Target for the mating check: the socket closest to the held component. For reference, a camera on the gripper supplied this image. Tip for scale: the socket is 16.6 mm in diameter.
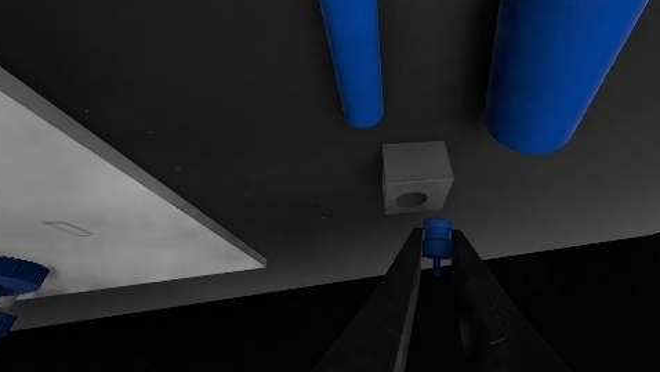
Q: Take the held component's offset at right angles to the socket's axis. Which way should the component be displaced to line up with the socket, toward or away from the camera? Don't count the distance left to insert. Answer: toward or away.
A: away
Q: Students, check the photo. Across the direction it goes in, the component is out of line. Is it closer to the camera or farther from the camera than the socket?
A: Closer
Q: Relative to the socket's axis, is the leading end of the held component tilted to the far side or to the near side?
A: Near side
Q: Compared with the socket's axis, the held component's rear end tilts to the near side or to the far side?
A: Far side
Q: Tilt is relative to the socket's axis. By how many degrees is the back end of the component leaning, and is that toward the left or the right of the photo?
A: 12.3°, toward the left.
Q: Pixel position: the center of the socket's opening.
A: (411,200)
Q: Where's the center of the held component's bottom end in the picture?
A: (437,221)
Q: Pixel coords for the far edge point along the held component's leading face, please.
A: (437,225)
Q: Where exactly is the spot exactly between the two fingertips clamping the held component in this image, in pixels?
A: (438,233)
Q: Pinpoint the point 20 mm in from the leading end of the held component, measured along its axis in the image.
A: (436,270)
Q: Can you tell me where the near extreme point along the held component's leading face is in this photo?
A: (436,217)
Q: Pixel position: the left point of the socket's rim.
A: (394,203)
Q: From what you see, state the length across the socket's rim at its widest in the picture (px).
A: 33 px
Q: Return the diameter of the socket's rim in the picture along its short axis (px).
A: 14 px
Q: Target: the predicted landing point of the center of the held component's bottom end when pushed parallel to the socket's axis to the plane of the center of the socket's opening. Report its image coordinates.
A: (431,193)
